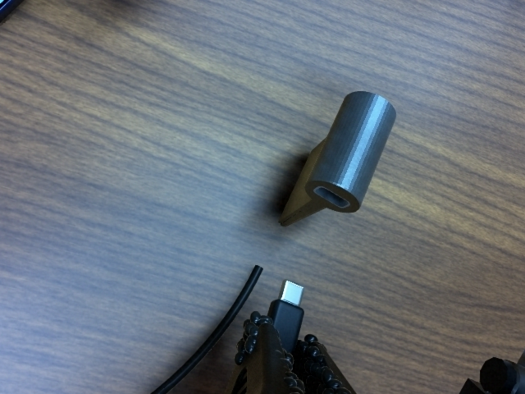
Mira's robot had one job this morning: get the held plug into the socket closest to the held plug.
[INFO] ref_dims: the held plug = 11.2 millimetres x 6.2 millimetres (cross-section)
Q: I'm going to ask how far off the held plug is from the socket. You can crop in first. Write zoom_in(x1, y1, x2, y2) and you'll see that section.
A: zoom_in(210, 140, 460, 390)
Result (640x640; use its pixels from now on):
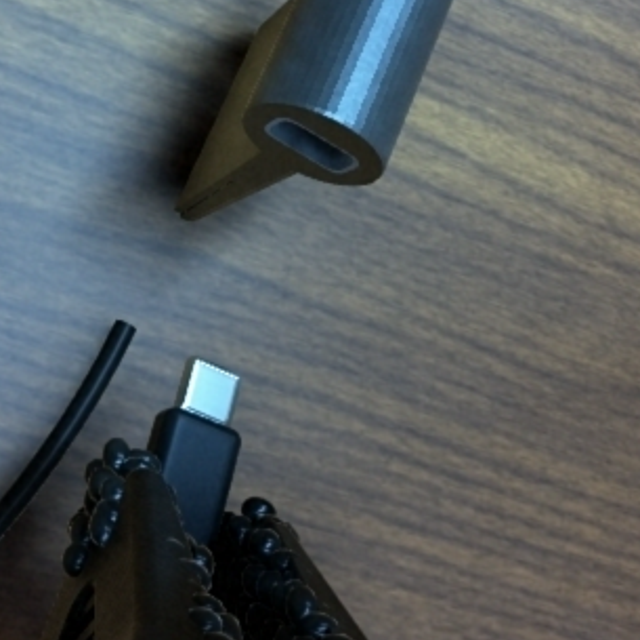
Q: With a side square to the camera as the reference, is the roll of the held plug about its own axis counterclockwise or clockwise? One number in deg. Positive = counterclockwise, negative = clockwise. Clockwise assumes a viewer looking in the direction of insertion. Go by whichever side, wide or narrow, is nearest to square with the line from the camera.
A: -22
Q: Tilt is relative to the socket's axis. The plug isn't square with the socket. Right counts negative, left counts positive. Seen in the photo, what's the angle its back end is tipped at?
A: -8°
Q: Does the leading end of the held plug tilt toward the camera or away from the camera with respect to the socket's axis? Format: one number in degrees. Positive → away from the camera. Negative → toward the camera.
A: 2
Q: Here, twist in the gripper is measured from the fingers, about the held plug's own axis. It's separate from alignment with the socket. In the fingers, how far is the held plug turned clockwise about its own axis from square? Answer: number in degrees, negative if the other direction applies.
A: -1
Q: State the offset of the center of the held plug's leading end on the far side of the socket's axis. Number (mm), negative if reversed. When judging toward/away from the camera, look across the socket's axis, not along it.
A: 2
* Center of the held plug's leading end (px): (216, 364)
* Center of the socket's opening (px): (311, 146)
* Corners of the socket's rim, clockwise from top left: (265, 131), (286, 117), (358, 161), (335, 173)
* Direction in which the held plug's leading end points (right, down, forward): [0.28, -0.86, 0.42]
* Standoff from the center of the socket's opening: 34 mm
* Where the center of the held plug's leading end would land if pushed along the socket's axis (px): (308, 150)
